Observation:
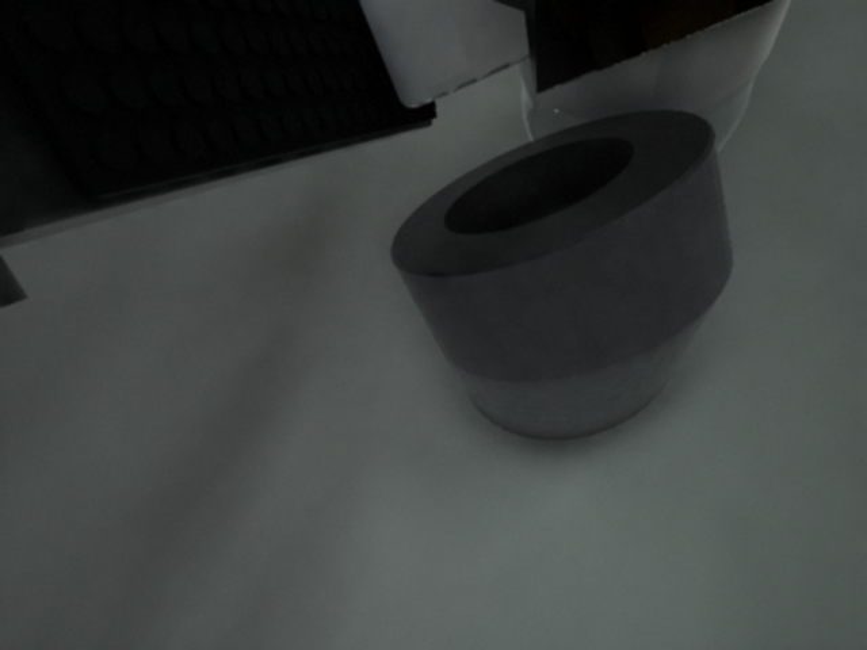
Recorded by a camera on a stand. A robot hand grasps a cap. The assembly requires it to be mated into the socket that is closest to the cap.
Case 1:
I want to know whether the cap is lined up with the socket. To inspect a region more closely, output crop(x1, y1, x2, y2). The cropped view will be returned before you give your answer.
crop(260, 0, 680, 420)
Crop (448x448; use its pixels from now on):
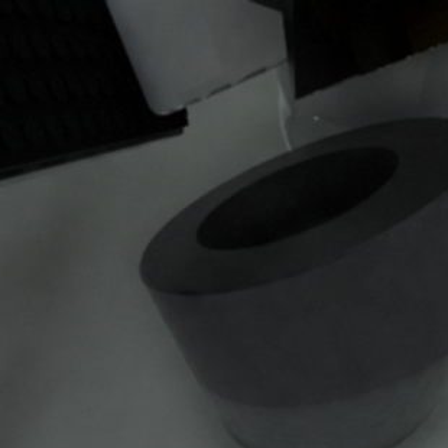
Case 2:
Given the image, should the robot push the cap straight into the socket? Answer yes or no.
No. Swing the cap's rear end 5° nearer to the camera, pivoting on its leading end. Move the cap 2.8 mm further from the camera. Then guide it straight in.
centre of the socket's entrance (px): [290, 195]
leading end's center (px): [252, 75]
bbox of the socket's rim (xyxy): [196, 146, 398, 250]
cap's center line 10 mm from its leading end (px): [230, 4]
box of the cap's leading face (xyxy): [155, 26, 361, 119]
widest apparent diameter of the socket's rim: 217 px
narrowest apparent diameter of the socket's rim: 66 px
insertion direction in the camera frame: [0.41, 0.78, 0.47]
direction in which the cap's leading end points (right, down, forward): [0.38, 0.83, 0.40]
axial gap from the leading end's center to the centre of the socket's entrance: 20.9 mm
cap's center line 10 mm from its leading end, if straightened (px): [228, 4]
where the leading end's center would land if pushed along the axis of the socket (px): [295, 198]
